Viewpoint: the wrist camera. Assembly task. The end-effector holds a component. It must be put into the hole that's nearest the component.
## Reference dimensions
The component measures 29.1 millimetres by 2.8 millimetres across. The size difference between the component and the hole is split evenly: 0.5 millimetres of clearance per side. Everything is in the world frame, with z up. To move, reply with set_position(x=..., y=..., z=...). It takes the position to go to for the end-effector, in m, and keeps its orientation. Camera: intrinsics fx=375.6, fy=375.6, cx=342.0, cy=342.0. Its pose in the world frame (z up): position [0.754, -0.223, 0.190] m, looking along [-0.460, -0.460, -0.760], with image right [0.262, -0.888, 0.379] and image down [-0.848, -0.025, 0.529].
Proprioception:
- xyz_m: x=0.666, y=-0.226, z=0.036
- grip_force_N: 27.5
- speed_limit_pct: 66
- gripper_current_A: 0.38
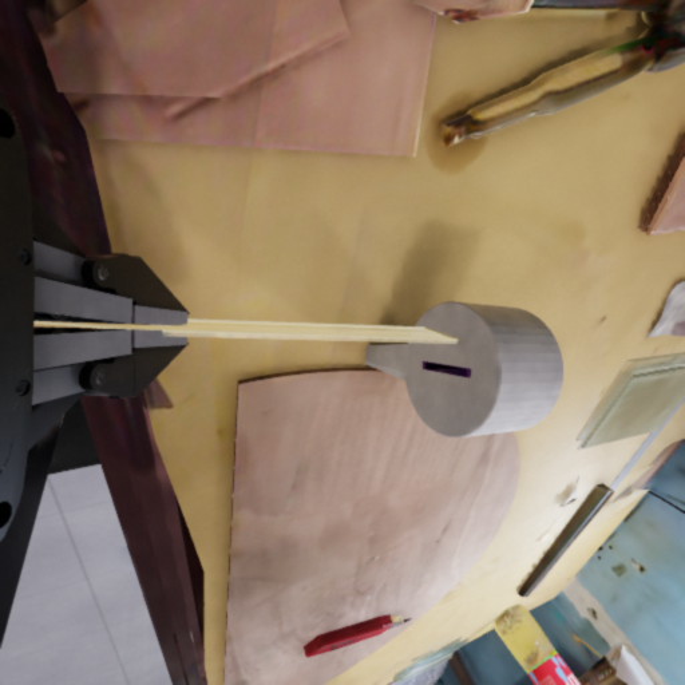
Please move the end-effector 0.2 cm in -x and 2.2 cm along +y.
set_position(x=0.664, y=-0.204, z=0.036)
